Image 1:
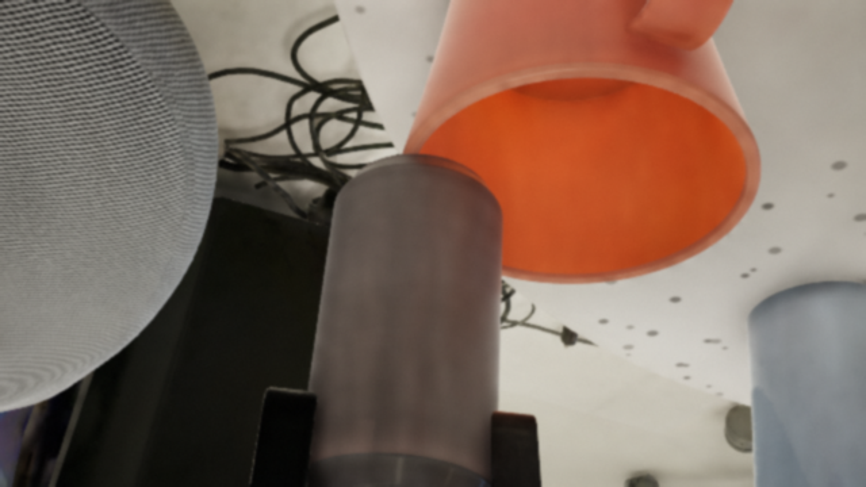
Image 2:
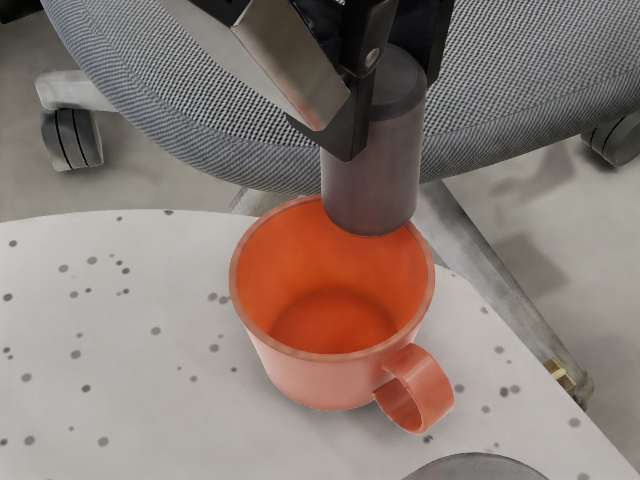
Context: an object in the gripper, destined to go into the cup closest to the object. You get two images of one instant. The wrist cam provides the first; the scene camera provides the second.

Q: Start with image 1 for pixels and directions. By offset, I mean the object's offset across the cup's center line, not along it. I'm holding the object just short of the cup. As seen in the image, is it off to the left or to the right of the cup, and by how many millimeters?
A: To the left, 26 mm
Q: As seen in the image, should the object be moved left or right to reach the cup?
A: Right
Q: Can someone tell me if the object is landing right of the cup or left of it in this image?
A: It's landing left of it.
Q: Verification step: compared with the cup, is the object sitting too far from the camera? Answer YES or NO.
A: YES
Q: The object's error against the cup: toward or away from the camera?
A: Away
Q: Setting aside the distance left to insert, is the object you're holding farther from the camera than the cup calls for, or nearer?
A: Farther
